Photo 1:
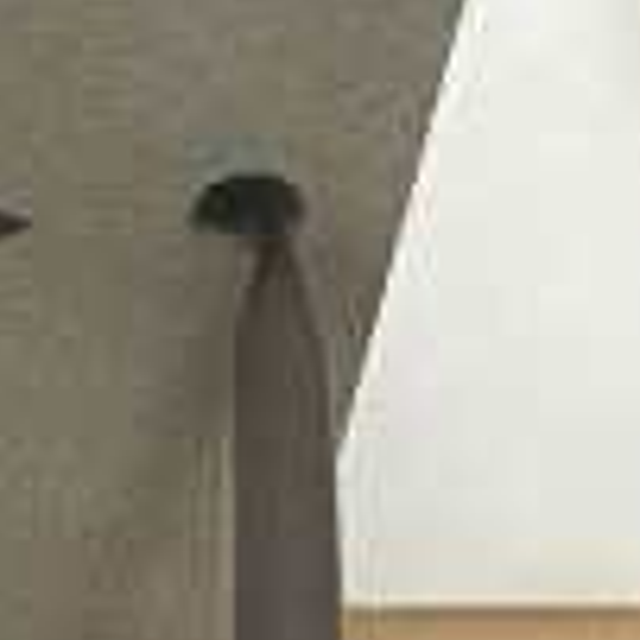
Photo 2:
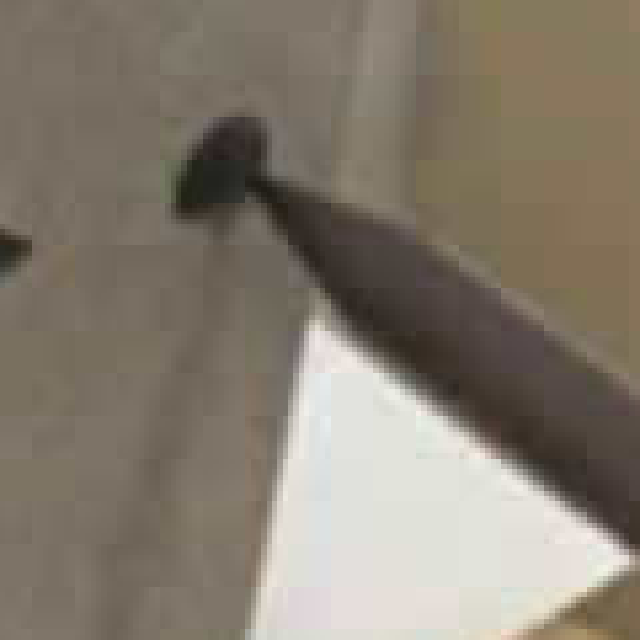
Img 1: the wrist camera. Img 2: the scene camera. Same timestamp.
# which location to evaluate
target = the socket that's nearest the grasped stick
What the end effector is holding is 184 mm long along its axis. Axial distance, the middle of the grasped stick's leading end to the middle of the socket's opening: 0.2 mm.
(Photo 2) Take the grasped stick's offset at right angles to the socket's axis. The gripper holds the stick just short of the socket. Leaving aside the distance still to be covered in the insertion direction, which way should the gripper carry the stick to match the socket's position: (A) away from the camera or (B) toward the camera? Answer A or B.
B

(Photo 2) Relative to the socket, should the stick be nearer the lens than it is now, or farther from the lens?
Nearer

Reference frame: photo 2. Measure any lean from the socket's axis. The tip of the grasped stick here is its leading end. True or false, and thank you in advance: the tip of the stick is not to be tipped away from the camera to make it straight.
True

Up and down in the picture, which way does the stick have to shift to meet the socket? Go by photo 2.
Down

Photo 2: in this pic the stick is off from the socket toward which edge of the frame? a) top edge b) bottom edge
a
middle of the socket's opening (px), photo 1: [246, 215]
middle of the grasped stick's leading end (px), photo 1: [275, 217]
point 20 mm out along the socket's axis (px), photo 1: [285, 398]
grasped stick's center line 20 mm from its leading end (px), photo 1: [280, 412]
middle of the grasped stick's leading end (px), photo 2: [246, 174]
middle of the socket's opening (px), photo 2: [221, 179]
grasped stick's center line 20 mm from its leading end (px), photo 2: [444, 324]
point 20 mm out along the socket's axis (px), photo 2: [451, 300]
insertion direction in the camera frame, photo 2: [-0.76, -0.41, 0.50]
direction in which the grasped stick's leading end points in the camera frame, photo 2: [-0.66, -0.52, 0.55]
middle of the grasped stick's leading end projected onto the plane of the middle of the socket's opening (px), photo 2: [244, 173]
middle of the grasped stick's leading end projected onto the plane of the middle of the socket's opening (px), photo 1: [274, 215]
